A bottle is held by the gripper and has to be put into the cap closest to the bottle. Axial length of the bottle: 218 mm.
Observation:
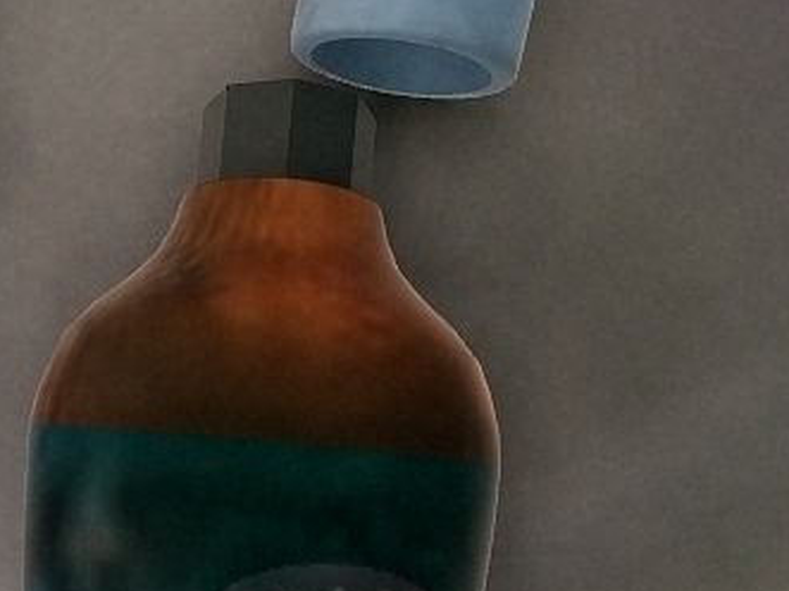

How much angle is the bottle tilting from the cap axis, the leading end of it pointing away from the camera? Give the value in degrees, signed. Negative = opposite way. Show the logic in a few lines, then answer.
If it were straight, the bottle would be seen about 78° from end-on
It's seen about 68° from end-on
Its back end leans 78 - 68 = 10° closer to the camera, so its leading end points farther from the camera
=> +10
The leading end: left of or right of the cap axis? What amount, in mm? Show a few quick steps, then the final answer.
Leading end at [289, 114], cap at [399, 68]
Gap along the axis ≈ 6.4 mm
Pushed straight in, it lands at [298, 68]
Its miss has a component of 99.3 px left
Scale that way ≈ 7.39 px/mm
Offset = 99.3 / 7.39 = 13.4 mm
=> left, 13.4 mm
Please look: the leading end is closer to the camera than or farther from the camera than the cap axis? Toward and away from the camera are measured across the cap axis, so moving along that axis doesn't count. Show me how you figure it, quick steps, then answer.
Leading end at [289, 114], cap at [399, 68]
Gap along the axis ≈ 6.4 mm
Pushed straight in, it lands at [298, 68]
Its miss has a component of 16.6 px farther from the camera
Scale that way ≈ 2.01 px/mm
Offset = 16.6 / 2.01 = 8.3 mm
=> farther
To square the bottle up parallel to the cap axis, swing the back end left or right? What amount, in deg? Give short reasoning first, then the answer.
Leading end at [289, 114]
50 mm back along its center line: [258, 466]
If it were straight, that would be at [223, 456]
The difference has a component of 38.2 px right
At about 6.91 px/mm, that's 38.2 / 6.91 = 5.5 mm
Its back end leans asin(5.5 / 50) = 6° that way, so its leading end points left
=> left, 6°
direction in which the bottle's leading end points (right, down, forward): [0.09, -1.00, 0.04]
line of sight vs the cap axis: 75°
